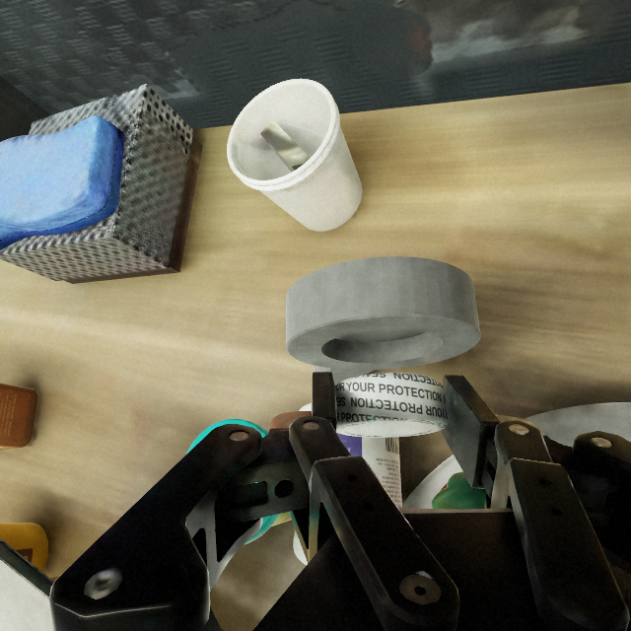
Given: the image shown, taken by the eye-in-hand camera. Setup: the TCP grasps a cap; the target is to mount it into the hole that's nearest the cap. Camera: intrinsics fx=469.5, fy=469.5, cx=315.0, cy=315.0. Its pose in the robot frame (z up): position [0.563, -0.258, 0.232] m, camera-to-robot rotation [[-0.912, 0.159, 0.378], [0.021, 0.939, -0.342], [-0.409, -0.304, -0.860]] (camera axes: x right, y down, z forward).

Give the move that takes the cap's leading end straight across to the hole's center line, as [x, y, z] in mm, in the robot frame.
[2.5, 0.0, -5.7]

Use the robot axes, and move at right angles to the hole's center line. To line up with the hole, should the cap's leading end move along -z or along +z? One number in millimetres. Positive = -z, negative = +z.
6

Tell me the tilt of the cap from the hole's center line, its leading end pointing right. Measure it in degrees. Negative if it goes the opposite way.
0

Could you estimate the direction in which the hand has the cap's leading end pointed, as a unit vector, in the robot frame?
[0.01, -1.00, -0.05]

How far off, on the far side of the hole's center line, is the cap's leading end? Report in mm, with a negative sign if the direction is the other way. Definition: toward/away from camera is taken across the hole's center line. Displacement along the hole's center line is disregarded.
-6

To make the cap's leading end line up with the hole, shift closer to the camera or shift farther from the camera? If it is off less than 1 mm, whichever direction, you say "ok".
Farther

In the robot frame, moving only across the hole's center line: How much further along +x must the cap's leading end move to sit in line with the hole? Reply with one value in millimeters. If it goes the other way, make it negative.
3

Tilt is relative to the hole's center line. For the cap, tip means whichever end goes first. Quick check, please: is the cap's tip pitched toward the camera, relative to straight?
No

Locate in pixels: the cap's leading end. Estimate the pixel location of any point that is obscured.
(386, 386)

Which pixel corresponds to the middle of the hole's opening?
(381, 348)

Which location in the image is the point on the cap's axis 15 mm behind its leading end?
(389, 428)

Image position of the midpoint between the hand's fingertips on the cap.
(385, 398)

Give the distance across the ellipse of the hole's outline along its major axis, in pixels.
122 px

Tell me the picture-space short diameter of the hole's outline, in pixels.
33 px

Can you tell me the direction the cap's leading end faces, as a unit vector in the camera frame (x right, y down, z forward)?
[-0.01, -0.92, 0.39]

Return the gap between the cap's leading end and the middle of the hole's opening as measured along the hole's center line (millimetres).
16 mm

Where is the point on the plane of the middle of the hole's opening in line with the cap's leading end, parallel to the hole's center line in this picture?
(383, 343)

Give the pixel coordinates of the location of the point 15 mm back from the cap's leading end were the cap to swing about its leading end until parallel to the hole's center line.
(389, 429)
